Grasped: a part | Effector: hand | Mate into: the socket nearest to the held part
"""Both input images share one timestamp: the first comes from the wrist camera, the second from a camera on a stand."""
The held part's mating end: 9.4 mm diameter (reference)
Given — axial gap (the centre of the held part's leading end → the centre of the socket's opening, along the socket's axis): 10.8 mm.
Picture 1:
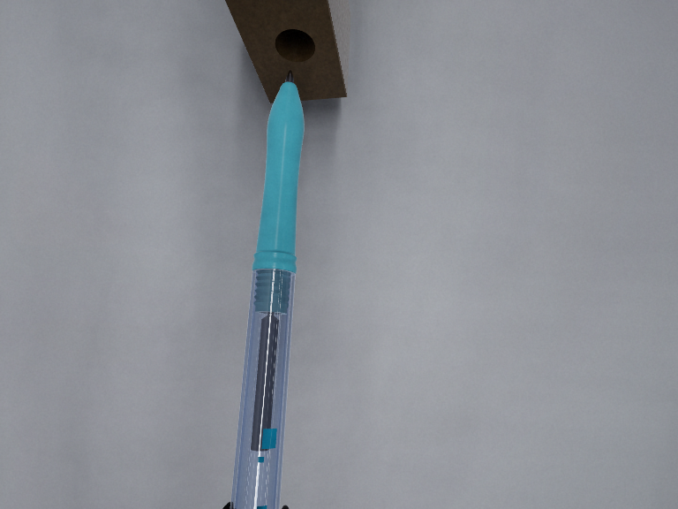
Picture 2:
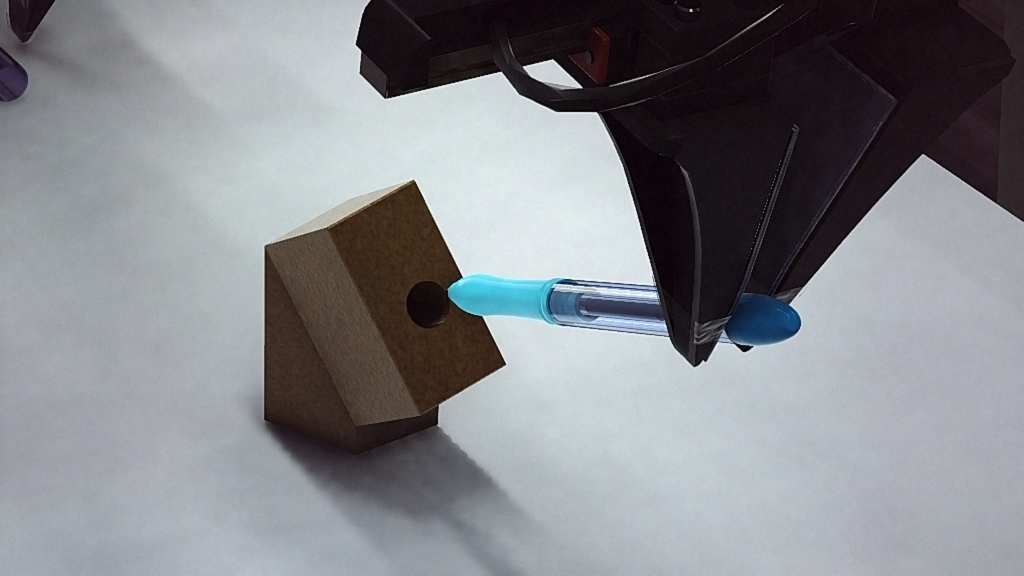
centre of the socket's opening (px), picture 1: (295, 46)
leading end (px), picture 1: (290, 70)
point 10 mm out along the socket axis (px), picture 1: (292, 73)
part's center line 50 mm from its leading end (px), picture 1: (275, 252)
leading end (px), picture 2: (445, 291)
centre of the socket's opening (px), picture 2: (428, 304)
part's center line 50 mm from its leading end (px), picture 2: (554, 301)
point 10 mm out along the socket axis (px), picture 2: (446, 300)
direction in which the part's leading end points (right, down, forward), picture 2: [-0.50, -0.04, 0.87]
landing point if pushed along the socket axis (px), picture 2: (424, 296)
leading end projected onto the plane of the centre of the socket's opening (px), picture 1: (293, 39)
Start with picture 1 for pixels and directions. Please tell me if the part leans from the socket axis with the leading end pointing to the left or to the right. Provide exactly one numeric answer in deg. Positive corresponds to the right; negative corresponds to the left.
-1
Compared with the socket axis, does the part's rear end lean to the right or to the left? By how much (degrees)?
right, 1 degree
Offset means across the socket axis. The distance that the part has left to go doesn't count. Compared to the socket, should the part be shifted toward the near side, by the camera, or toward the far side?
Toward the far side, 2.1 mm.
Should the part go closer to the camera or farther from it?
Farther
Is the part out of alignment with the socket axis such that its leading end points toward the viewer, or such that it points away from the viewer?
toward
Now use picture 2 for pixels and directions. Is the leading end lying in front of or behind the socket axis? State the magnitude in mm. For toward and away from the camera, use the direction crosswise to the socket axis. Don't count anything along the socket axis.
in front, 0.4 mm
